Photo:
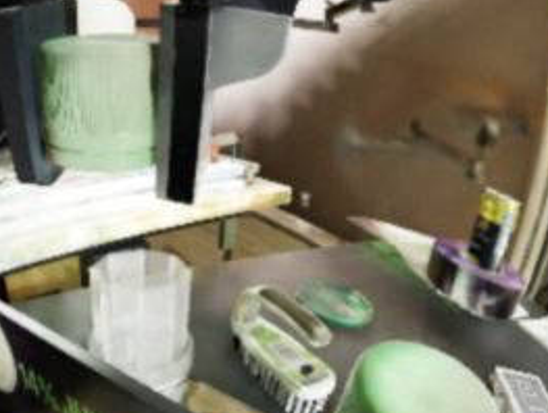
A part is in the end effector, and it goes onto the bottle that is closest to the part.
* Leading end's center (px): [108, 148]
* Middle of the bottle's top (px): [139, 268]
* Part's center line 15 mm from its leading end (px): [108, 77]
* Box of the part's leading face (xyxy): [46, 129, 171, 173]
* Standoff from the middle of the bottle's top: 23 mm
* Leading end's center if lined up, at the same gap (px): [139, 154]
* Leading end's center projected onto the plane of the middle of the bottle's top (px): [112, 252]
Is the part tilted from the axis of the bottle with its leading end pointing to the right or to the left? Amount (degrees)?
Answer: 1.2° left
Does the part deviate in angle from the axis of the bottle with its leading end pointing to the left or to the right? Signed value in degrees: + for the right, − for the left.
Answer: -1.2
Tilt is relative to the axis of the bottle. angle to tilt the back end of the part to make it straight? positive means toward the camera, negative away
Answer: -12.7°
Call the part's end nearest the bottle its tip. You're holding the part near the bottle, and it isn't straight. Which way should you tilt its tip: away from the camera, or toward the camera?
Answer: toward
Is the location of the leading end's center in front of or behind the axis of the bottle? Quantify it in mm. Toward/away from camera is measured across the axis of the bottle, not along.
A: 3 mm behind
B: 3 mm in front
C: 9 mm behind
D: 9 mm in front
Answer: C
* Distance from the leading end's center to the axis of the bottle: 11 mm
